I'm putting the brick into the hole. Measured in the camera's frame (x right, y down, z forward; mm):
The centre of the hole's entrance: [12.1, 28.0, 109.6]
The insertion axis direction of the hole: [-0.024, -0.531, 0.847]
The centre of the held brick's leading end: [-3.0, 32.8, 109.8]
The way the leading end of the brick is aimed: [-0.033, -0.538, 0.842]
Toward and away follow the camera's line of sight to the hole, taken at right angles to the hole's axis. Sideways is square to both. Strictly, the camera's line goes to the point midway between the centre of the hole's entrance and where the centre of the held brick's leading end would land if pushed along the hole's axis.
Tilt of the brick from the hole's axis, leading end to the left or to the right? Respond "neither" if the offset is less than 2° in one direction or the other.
neither
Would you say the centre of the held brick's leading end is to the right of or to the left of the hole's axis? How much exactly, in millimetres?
Left, 15.4 mm
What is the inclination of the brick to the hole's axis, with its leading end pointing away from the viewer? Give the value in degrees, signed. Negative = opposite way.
-1
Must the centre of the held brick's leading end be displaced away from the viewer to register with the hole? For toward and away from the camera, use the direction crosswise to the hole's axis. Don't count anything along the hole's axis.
No
